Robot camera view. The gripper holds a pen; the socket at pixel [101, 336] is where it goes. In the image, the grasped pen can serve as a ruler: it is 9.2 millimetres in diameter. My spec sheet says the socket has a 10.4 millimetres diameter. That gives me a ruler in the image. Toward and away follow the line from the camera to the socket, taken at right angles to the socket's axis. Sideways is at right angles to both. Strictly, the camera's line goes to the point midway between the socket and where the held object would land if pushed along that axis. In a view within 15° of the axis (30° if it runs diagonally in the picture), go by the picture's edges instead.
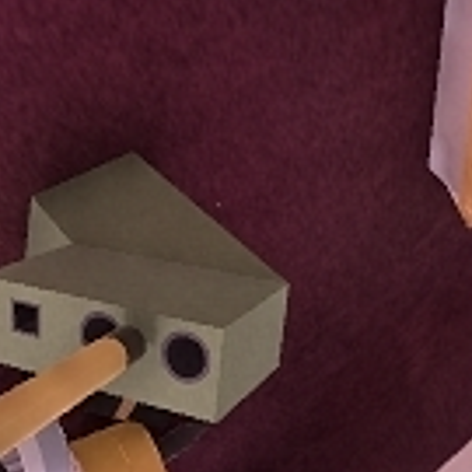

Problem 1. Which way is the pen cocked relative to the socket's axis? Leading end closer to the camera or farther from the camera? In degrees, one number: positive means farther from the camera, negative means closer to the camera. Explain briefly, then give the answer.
If it were straight, the pen would be seen about 35° from end-on
It's seen about 29° from end-on
Its tail end leans 35 - 29 = 6° closer to the camera, so its leading end points farther from the camera
Final answer: 6

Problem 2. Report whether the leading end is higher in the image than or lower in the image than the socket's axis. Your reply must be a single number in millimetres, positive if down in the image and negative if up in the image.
4.7

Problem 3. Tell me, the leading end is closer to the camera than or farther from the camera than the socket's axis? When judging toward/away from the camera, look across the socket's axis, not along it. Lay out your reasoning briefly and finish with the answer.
Leading end at (130, 343), socket at (101, 336)
Gap along the axis ≈ 0.6 mm
Pushed straight in, it lands at (131, 342)
Its miss has a component of 23.6 px closer to the camera
Scale that way ≈ 3.32 px/mm
Offset = 23.6 / 3.32 = 7.1 mm
Final answer: closer

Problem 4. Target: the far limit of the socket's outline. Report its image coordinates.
(87, 345)

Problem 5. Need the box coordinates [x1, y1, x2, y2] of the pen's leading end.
[113, 324, 147, 360]

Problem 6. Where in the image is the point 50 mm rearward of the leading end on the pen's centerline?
(20, 412)

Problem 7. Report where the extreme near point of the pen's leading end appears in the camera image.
(145, 334)

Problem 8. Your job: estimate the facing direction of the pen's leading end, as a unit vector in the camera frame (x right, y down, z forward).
[0.41, -0.31, 0.86]
